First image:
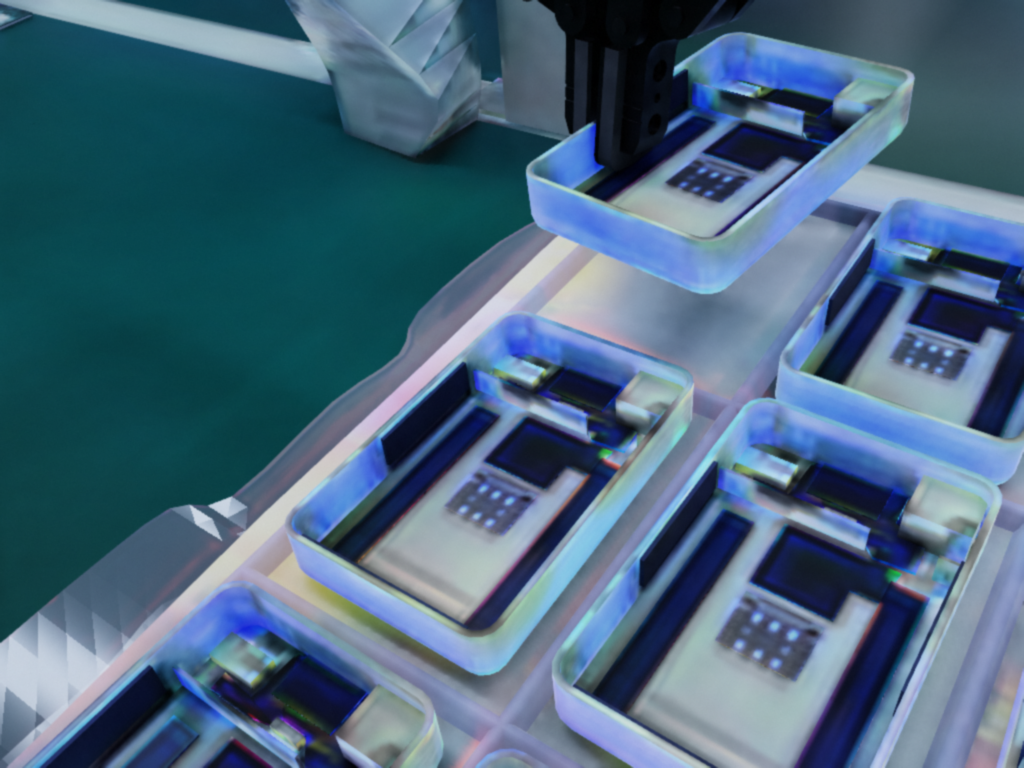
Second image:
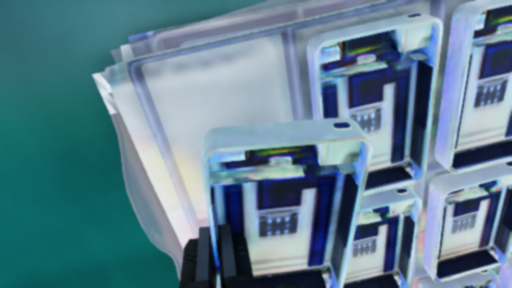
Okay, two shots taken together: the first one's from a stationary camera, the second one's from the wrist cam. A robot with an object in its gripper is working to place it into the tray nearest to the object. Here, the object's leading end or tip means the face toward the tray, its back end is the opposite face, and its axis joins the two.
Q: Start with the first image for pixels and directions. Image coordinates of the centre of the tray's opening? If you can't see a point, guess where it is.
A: (697, 263)
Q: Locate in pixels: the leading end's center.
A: (722, 176)
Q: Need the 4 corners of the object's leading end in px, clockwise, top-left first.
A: (527, 225), (730, 81), (910, 129), (712, 304)
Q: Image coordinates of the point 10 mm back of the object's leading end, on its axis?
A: (723, 147)
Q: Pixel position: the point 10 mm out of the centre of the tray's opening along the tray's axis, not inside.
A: (698, 239)
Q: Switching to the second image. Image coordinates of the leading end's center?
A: (278, 210)
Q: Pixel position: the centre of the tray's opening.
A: (235, 143)
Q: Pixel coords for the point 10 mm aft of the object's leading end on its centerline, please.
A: (281, 225)
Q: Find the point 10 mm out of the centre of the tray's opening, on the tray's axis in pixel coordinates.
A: (236, 152)
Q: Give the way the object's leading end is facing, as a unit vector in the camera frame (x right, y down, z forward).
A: [-0.13, -0.54, 0.83]
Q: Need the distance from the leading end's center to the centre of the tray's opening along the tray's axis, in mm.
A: 47
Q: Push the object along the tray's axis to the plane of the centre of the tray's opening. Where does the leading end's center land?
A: (262, 160)
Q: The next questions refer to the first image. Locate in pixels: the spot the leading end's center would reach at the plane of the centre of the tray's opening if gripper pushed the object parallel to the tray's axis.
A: (713, 300)
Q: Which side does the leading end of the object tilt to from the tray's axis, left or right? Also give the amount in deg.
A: 2° right
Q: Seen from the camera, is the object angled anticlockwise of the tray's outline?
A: No
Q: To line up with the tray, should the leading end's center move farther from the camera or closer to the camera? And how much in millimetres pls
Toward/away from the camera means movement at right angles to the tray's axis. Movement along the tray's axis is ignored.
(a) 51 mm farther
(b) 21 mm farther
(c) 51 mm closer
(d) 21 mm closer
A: b
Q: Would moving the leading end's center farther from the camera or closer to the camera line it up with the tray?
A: farther
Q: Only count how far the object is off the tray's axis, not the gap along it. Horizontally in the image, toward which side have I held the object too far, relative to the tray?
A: The right.
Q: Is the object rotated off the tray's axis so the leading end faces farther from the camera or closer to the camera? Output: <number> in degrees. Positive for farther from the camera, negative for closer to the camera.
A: +2
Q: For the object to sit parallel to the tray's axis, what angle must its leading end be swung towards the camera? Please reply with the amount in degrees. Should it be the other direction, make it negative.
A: +2
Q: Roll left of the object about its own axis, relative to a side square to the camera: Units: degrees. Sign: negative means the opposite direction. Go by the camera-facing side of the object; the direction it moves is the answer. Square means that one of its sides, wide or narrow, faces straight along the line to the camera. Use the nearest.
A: +34
